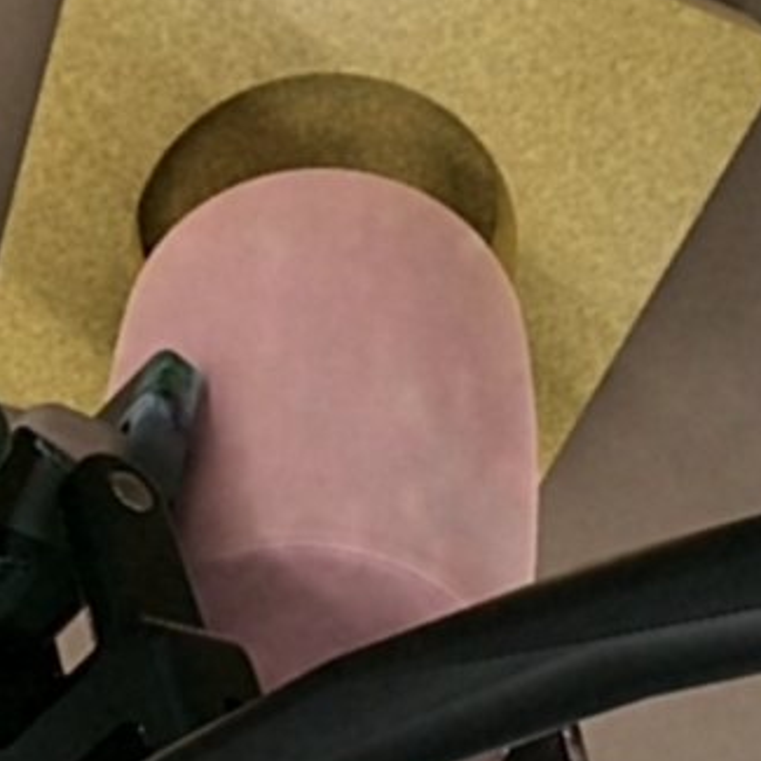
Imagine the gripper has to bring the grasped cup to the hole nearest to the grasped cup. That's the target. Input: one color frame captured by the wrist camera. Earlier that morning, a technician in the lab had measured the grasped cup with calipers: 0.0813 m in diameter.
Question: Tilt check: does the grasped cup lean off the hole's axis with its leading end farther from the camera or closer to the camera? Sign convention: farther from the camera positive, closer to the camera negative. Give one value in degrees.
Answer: 6
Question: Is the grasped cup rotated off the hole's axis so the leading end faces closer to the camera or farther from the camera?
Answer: farther
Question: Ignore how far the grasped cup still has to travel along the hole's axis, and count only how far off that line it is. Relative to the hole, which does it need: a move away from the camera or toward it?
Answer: toward
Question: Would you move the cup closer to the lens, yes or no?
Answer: Yes
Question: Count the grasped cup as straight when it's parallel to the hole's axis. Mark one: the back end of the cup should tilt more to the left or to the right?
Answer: right
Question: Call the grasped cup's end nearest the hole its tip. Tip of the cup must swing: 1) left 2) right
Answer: 1
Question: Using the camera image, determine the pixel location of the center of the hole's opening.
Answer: x=324, y=265
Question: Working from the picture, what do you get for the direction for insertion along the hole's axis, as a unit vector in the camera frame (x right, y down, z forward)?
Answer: [-0.04, -0.54, 0.84]
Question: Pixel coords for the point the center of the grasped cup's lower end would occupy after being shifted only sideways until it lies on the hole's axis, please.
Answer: x=331, y=317
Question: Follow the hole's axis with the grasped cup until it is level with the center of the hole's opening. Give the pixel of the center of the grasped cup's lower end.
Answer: x=316, y=309
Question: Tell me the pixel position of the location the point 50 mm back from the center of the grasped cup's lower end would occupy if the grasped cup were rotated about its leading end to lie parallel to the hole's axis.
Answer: x=339, y=514
